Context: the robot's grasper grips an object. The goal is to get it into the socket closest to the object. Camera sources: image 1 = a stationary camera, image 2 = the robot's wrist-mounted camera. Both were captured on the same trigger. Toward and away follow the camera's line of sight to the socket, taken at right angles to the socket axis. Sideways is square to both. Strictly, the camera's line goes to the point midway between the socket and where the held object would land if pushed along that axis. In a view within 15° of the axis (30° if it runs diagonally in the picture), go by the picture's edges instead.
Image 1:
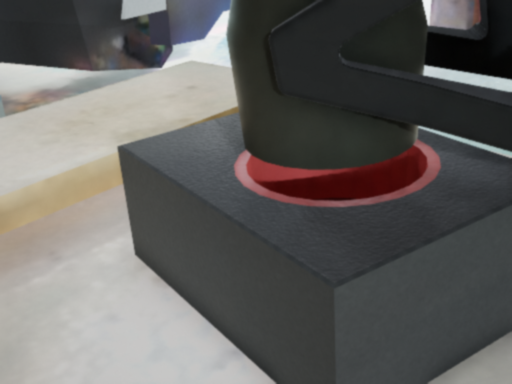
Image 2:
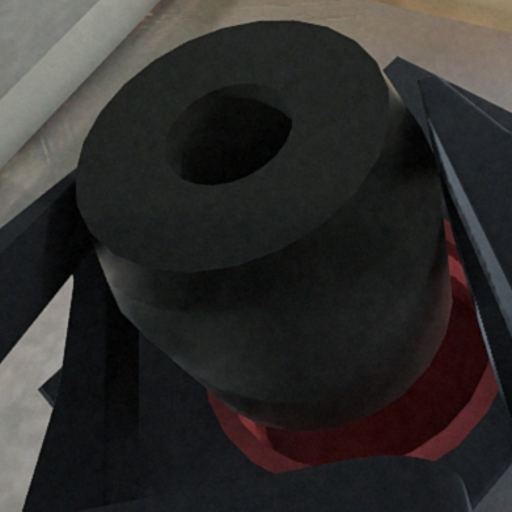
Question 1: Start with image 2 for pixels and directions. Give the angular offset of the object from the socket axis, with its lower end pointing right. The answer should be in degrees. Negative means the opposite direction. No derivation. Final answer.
-1

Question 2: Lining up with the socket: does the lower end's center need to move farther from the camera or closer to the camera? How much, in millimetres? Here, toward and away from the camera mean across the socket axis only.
3 mm closer

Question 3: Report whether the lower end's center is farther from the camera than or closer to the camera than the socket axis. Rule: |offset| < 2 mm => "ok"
farther

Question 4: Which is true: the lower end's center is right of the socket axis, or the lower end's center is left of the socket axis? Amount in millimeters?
3 mm left

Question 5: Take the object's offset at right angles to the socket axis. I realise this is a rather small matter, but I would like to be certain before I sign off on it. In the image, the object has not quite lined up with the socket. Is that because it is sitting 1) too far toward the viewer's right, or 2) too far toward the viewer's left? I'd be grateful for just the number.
2
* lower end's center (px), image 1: [329, 135]
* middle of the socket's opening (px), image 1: [335, 161]
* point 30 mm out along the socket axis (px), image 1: [333, 58]
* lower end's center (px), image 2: [318, 302]
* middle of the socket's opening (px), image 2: [351, 330]
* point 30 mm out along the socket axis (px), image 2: [307, 243]
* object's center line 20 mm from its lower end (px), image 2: [285, 240]
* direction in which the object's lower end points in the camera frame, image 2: [0.24, 0.57, 0.79]
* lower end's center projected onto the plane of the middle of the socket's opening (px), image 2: [331, 326]
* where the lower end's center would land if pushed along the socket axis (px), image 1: [329, 166]

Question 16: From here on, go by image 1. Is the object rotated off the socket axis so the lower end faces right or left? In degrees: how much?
1° right

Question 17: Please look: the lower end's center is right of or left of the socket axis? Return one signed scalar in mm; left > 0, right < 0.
2

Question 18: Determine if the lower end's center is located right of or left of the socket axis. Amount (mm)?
2 mm left
